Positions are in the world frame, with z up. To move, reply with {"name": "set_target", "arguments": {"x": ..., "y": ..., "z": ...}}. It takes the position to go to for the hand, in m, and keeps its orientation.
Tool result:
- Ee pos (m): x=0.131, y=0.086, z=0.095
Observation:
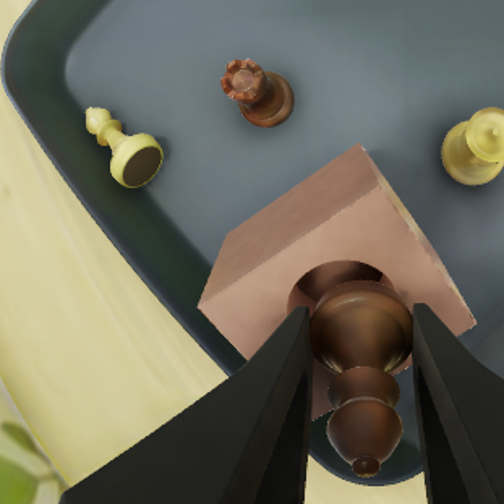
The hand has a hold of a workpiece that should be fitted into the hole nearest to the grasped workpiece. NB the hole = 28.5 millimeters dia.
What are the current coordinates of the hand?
x=0.131, y=0.086, z=0.095
